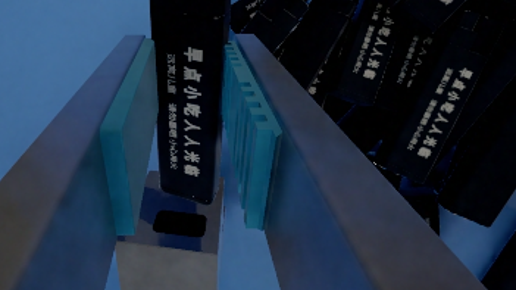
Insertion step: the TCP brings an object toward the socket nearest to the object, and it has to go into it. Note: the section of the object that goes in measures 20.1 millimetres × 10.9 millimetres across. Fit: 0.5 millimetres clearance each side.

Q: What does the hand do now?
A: Swing the object's rear end 6 degrees away from the viewer, pivoting on its leading end. Roll it 13 degrees anticlockwise, as seen from its rear end. Move the object 3.8 mm to the left and 6.6 mm away from the viewer. Then slide it straight in.
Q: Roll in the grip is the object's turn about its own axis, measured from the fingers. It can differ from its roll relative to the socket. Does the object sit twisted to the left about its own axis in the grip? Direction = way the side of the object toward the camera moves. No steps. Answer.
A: yes
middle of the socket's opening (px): (180, 223)
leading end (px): (189, 188)
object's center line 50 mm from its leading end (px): (189, 55)
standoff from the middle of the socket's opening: 22.1 mm
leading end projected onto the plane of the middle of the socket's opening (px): (189, 236)
